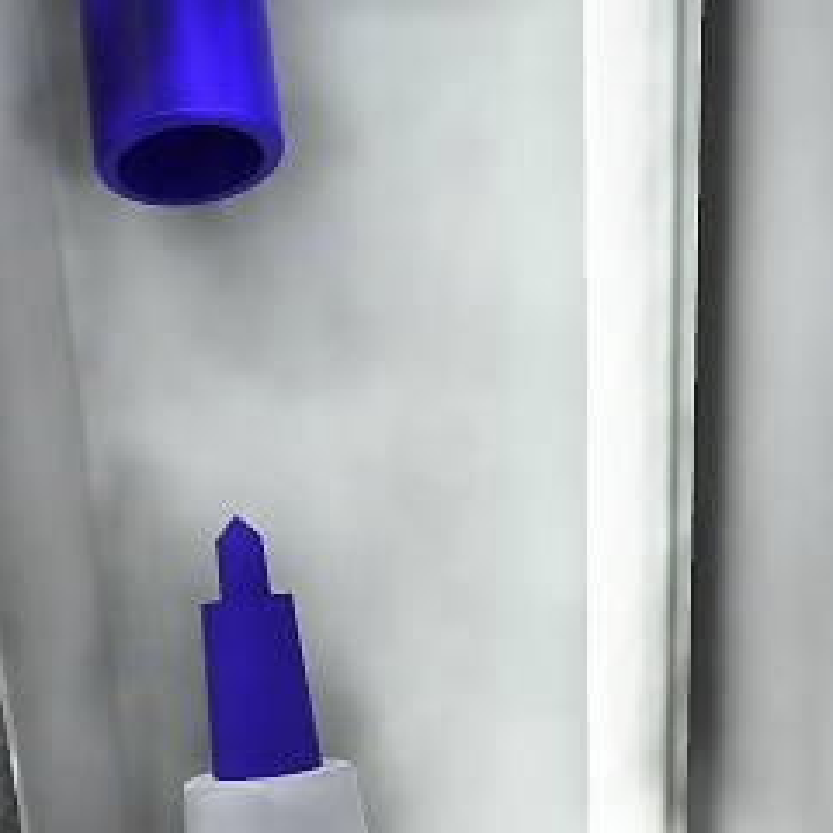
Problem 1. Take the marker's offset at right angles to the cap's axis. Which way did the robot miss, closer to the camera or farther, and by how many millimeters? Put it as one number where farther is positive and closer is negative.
-1.9 mm
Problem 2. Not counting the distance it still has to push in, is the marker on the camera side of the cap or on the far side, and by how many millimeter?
On the camera side, 1.9 mm.
